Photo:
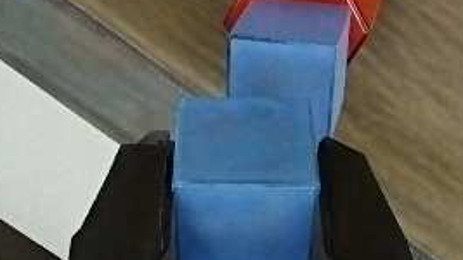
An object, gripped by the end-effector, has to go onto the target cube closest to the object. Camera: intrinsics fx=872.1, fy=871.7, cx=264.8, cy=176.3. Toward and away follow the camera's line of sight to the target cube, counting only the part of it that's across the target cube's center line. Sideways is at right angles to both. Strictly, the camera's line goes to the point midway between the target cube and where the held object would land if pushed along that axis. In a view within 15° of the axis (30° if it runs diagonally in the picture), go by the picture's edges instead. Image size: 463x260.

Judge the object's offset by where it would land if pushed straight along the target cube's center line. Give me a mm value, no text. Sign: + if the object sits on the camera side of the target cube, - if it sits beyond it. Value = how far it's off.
-2.7
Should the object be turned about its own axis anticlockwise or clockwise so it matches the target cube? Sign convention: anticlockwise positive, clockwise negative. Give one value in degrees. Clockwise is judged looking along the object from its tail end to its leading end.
1
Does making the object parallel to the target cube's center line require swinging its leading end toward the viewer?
no
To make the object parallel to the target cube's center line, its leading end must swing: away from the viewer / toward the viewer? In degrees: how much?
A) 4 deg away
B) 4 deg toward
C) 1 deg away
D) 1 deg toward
A
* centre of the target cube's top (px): (278, 94)
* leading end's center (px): (243, 148)
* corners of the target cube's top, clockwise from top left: (225, 33), (337, 46), (329, 152), (224, 138)
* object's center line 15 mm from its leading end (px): (244, 191)
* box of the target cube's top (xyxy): [224, 33, 337, 152]
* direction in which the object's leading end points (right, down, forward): [-0.03, -0.65, 0.76]
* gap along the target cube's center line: 26.6 mm
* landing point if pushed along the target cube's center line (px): (267, 99)
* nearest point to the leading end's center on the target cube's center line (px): (256, 144)
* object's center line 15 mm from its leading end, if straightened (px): (227, 182)
